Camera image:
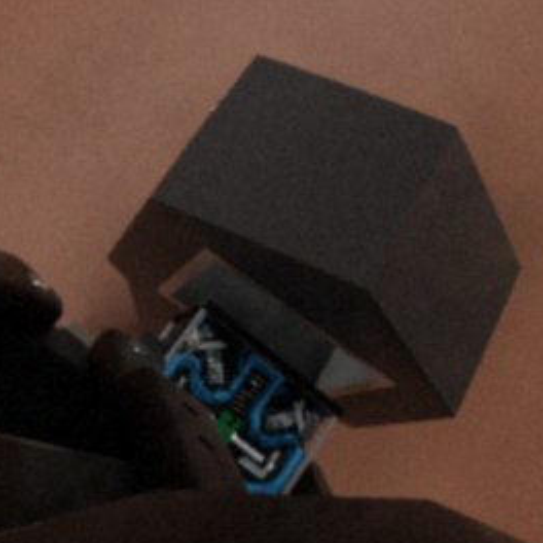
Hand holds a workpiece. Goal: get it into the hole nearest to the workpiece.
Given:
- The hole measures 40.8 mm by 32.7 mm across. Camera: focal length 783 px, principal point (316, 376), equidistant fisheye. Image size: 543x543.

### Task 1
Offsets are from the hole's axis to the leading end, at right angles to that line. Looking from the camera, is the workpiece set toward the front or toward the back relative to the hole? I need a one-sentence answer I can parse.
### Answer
It is set toward the back.

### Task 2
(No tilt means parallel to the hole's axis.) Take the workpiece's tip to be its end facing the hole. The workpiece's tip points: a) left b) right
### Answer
b

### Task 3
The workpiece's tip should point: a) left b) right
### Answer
a

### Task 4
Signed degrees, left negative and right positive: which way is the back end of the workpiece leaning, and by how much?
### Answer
-5°

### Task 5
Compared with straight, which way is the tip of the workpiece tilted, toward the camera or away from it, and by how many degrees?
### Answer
Toward the camera, 3°

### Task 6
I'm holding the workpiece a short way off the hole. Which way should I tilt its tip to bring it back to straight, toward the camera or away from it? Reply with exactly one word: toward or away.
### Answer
away

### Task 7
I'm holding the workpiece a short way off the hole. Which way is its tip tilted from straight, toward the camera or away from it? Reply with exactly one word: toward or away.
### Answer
toward
